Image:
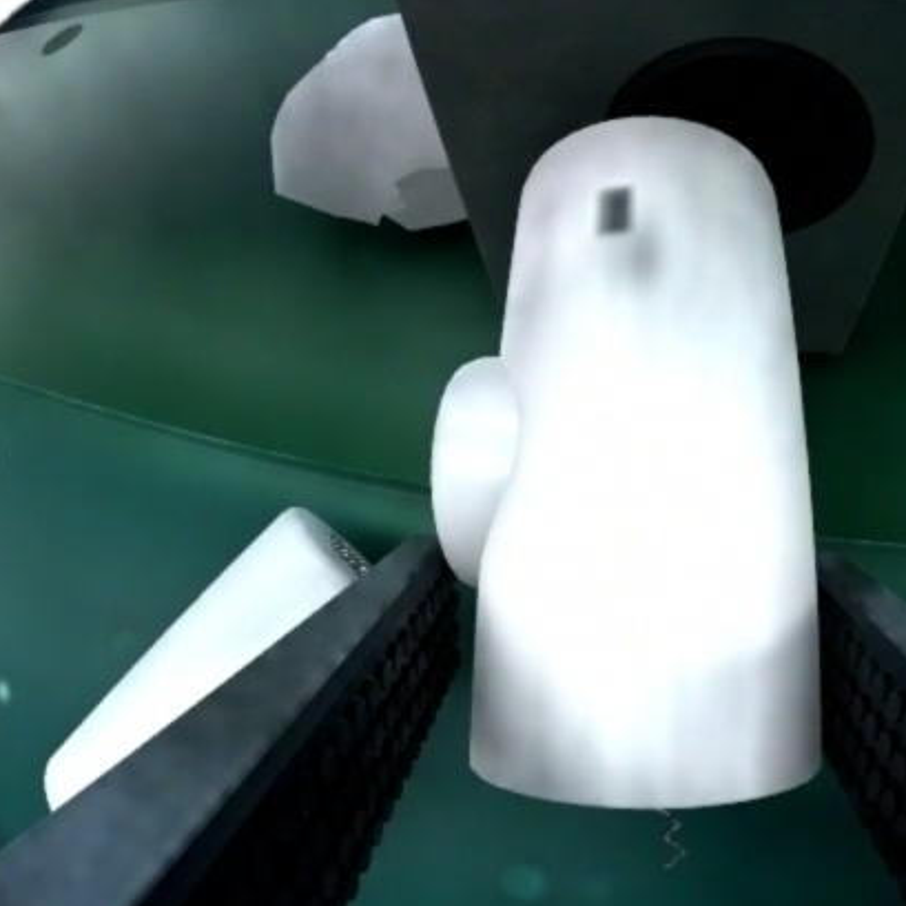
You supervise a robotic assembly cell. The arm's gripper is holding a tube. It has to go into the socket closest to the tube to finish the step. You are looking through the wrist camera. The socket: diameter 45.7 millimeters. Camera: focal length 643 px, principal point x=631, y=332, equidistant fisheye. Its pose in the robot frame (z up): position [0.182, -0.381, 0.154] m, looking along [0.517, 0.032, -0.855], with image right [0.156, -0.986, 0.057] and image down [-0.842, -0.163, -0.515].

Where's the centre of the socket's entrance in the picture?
x=738, y=152
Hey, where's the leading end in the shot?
x=648, y=200
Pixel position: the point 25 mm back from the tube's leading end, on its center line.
x=648, y=321
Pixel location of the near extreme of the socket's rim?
x=748, y=54
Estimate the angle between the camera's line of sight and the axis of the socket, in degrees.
42
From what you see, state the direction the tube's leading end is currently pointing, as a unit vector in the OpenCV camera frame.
[0.01, -0.88, 0.48]
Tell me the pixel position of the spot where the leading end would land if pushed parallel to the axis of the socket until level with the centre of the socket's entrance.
x=653, y=148
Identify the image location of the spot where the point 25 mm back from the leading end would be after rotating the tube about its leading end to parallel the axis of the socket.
x=636, y=316
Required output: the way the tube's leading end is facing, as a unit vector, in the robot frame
[0.99, 0.15, 0.05]
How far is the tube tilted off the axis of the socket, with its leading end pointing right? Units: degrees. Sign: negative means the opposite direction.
-4
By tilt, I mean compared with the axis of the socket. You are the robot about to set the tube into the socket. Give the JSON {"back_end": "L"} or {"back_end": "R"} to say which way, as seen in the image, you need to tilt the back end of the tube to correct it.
{"back_end": "L"}
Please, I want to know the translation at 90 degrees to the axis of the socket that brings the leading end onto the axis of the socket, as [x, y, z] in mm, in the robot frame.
[1.0, -16.3, 1.7]
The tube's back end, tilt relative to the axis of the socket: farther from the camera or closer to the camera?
farther
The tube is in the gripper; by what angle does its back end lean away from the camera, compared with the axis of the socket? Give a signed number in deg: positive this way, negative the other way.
3
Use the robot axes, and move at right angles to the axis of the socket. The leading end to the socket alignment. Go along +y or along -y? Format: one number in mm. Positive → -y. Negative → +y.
16.3
